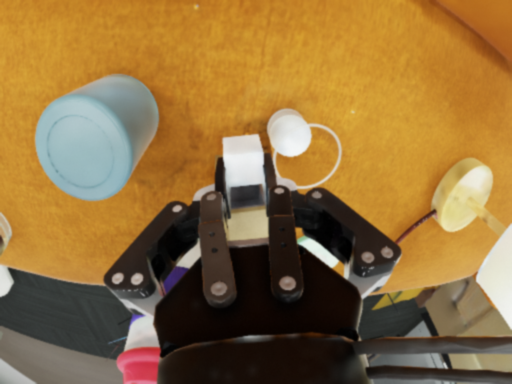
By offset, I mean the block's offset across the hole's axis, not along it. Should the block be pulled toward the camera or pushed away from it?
pushed
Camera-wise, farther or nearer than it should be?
Nearer
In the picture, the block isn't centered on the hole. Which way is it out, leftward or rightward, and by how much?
Rightward, 1.6 mm
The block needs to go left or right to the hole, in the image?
Left
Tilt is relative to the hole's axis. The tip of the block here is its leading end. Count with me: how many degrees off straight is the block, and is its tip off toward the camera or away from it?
4.5 degrees, away from the camera.
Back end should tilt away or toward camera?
away
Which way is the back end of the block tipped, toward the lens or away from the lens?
Toward the lens
